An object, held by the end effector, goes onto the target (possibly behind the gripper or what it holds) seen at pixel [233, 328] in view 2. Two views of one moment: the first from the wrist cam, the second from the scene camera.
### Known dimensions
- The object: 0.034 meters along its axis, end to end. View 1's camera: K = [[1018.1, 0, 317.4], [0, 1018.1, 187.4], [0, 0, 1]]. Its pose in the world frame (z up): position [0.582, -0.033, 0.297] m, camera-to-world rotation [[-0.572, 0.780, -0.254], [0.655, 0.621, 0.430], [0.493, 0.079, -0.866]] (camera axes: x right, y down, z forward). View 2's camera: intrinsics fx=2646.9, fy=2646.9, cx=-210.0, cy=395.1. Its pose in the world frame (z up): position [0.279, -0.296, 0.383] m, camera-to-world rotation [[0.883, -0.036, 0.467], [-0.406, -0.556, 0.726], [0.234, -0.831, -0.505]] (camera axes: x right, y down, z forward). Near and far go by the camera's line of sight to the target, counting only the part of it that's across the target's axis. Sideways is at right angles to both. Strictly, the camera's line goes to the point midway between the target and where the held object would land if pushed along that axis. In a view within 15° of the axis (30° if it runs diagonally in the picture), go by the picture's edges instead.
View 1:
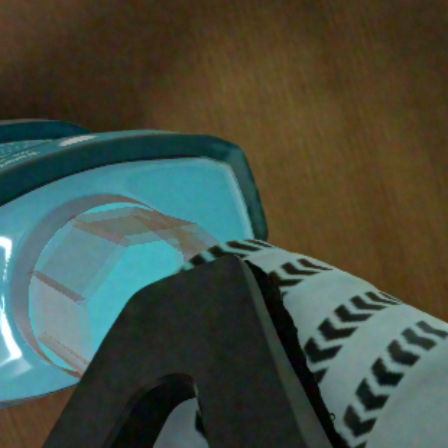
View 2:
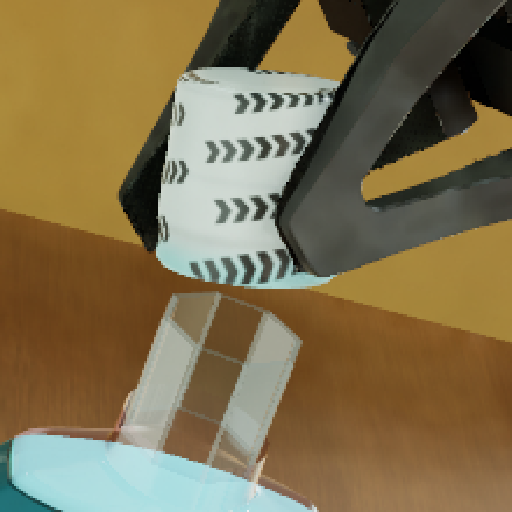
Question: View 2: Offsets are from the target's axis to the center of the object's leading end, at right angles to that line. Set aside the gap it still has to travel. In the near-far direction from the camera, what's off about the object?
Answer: It's too far from the camera.
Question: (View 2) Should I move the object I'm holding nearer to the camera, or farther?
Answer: I should move it nearer.
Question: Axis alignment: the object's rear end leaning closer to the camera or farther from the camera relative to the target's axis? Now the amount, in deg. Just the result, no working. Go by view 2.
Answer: 12 degrees farther
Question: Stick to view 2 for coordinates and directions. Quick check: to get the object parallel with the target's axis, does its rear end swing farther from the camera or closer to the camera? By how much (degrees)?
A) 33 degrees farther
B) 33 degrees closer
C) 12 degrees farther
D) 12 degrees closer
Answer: D
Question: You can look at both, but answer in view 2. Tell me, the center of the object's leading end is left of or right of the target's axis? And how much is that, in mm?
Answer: 1.7 mm left
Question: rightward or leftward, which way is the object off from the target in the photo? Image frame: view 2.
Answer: leftward
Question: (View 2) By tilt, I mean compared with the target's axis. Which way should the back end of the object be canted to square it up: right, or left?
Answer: It should be canted right.
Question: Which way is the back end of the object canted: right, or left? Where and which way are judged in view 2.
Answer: It's canted left.
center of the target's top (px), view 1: [170, 320]
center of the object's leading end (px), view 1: [217, 360]
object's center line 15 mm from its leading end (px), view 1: [298, 406]
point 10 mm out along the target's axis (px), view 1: [200, 335]
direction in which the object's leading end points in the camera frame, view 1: [-0.69, -0.24, 0.68]
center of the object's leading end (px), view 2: [245, 268]
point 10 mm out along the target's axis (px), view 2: [250, 281]
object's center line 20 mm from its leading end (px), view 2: [258, 158]
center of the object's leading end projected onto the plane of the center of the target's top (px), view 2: [227, 317]
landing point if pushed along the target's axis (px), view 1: [185, 342]
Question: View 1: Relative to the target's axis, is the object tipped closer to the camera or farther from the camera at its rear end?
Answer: farther
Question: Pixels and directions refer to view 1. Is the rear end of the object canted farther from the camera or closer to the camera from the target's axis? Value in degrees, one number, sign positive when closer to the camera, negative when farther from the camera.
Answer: -18
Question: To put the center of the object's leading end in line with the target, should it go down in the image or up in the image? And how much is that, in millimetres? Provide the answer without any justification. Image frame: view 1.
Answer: 1.7 mm up
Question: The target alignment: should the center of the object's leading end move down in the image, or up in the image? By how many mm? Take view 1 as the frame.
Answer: 1.7 mm up
